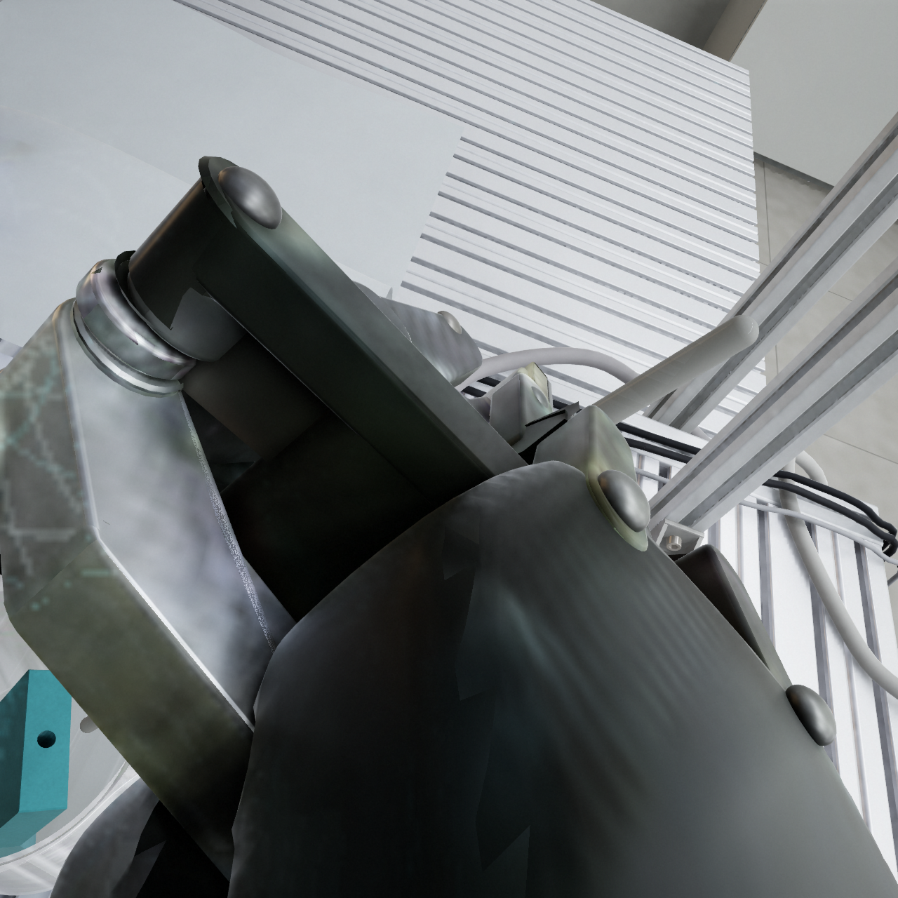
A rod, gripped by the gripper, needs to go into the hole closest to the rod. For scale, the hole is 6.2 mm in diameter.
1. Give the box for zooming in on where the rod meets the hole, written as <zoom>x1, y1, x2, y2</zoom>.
<zoom>10, 680, 110, 780</zoom>
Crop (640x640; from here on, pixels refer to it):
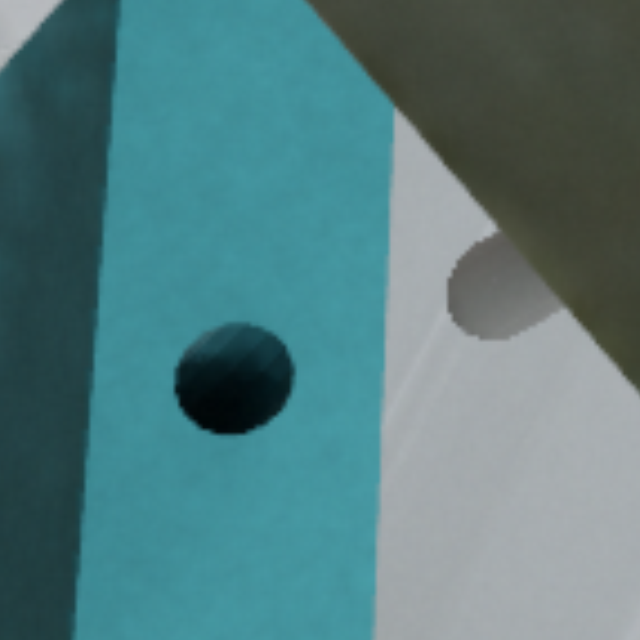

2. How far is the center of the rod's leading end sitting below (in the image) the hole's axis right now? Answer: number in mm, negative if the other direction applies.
+1.9

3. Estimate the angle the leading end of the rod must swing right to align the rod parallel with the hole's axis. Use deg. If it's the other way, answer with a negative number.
+4

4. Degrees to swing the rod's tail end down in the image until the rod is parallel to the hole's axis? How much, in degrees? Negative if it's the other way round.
-4

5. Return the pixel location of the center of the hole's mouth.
(234,378)

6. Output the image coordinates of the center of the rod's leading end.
(480,299)

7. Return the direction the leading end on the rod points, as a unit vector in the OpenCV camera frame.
[-0.70, 0.47, 0.54]

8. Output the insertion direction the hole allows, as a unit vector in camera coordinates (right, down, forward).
[-0.65, 0.55, 0.52]

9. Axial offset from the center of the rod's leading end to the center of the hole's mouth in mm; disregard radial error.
22.8 mm

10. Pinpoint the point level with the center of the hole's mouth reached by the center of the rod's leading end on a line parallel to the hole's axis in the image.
(324,442)

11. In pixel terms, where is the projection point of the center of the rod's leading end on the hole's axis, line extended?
(386,232)
